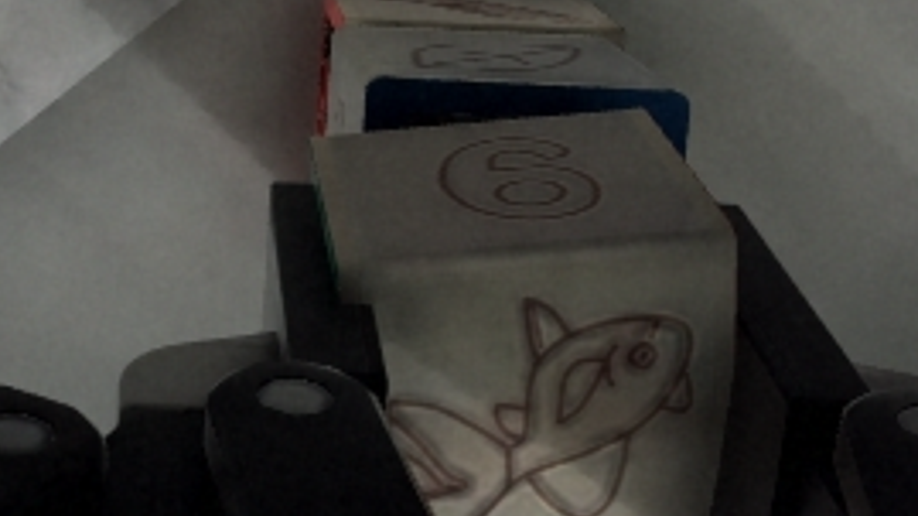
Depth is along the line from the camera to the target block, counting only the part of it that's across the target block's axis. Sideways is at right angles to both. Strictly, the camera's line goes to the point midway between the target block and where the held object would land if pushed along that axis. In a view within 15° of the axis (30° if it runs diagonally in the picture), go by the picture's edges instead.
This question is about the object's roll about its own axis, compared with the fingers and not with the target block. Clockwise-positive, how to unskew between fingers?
+8°
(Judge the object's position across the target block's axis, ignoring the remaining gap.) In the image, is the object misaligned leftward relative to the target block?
Yes
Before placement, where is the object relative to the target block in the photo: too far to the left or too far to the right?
It's too far to the left.
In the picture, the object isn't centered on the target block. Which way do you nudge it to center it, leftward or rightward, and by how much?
Rightward, 4.4 mm
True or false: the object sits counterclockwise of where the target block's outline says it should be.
True.
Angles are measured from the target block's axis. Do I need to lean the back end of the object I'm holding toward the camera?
Yes.
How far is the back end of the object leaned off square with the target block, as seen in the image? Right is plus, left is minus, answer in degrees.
-3°
